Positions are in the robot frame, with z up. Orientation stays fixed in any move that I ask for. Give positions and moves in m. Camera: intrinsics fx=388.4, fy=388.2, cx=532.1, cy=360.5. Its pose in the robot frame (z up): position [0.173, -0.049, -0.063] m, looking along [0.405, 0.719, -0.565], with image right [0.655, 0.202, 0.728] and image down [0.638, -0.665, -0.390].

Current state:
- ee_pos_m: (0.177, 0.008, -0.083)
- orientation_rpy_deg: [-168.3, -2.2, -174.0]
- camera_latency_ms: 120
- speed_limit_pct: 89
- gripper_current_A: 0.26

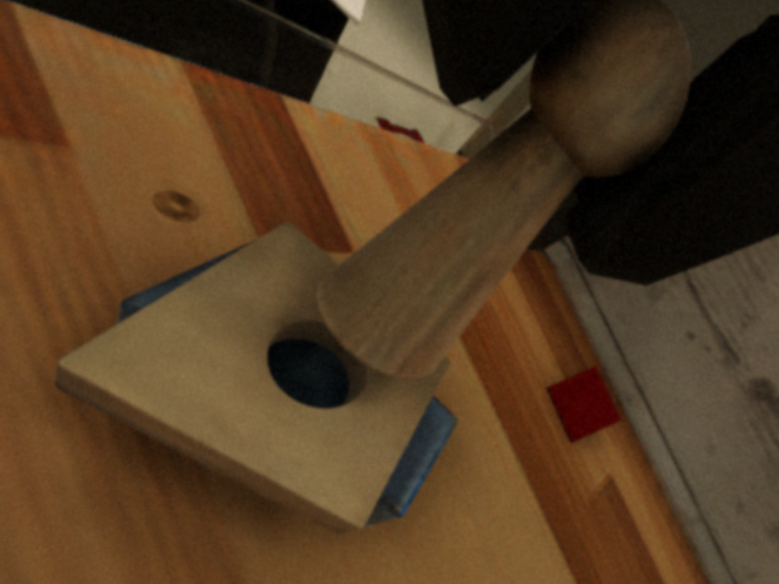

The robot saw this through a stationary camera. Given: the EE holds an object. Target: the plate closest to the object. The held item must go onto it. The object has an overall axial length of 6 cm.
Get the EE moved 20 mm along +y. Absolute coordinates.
(0.177, 0.028, -0.083)
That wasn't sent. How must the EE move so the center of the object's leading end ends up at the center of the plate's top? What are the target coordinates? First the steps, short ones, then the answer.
Now at (0.177, 0.008, -0.083)
Move by (-0.003, -0.005, -0.013)
x: 0.177 - 0.003 = 0.174
y: 0.008 - 0.005 = 0.003
z: -0.083 - 0.013 = -0.096
Answer: (0.174, 0.003, -0.096)
